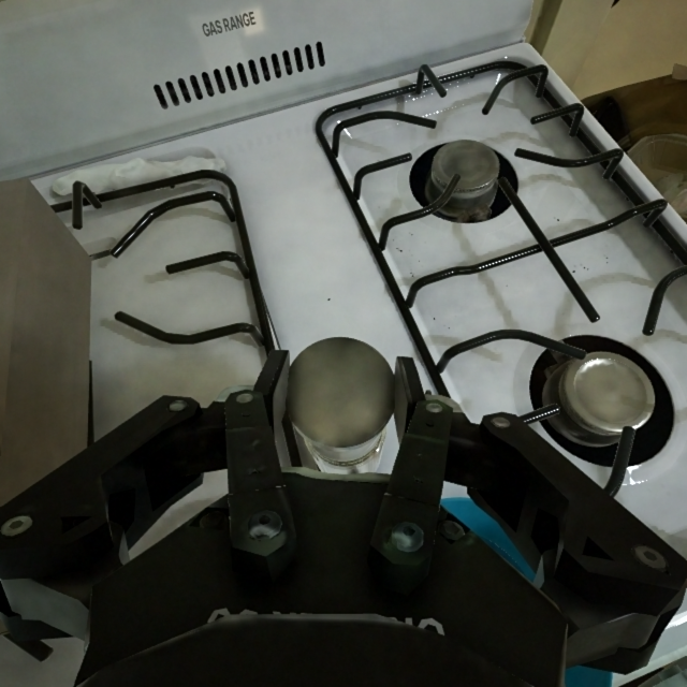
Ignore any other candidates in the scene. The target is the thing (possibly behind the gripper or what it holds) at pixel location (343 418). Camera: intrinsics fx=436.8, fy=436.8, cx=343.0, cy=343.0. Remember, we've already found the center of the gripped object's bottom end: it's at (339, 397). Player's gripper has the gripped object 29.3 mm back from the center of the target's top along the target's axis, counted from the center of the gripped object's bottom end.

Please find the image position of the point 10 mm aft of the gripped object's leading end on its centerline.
(340, 391)
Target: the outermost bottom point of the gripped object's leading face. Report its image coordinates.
(339, 451)
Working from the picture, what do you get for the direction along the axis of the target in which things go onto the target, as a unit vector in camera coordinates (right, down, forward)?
[0.04, 0.41, 0.91]
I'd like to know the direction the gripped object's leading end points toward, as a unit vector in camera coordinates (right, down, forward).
[-0.04, 0.35, 0.93]
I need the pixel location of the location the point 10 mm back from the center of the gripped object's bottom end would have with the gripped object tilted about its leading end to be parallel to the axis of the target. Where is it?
(338, 390)
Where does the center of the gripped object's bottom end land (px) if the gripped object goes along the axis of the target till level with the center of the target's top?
(342, 415)
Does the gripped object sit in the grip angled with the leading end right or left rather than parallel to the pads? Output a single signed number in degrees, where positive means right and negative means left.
-1
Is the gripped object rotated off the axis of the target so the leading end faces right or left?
Left
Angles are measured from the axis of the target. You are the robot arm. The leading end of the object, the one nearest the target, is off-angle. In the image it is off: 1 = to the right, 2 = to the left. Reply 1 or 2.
2
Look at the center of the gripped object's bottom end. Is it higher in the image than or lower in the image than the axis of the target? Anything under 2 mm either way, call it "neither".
neither
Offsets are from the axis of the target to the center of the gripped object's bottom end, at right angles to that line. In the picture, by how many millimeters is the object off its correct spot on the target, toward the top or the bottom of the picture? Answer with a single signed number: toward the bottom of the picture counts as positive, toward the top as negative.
-1.6 mm
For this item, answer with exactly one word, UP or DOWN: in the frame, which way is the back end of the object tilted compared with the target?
DOWN
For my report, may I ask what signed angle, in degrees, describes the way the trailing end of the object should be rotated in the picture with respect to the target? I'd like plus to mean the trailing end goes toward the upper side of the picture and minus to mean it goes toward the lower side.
+4°
